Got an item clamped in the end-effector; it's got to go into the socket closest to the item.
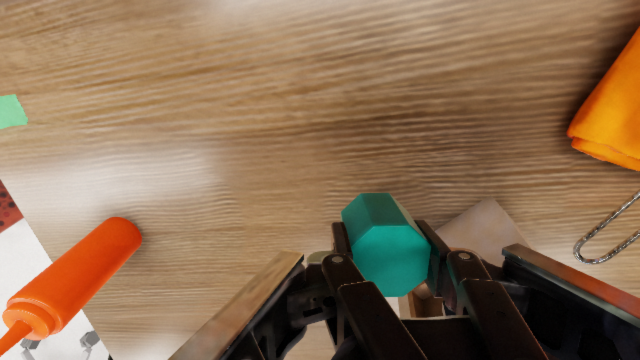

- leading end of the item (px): (404, 262)
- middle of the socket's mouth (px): (445, 303)
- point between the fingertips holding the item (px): (377, 235)
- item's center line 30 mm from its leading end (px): (365, 226)
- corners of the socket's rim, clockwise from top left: (411, 290), (466, 259), (492, 320), (422, 353)
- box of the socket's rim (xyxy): [411, 259, 492, 353]
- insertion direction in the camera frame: [0.71, 0.68, 0.21]
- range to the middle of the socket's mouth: 19.9 cm
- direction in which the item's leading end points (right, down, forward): [0.71, 0.66, 0.23]
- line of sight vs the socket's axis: 48.7 deg
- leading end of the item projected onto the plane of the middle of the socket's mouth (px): (448, 304)
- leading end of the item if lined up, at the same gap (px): (402, 261)
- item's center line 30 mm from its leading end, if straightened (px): (365, 225)
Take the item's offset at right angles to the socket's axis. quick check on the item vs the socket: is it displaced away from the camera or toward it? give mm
toward the camera, 2.4 mm
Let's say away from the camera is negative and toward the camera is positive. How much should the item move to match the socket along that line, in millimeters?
-2.4 mm
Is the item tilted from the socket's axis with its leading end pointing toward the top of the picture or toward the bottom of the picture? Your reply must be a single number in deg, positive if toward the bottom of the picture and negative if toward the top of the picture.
-1.0
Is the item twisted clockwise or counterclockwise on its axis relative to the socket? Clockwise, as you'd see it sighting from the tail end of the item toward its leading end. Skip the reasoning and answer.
counterclockwise
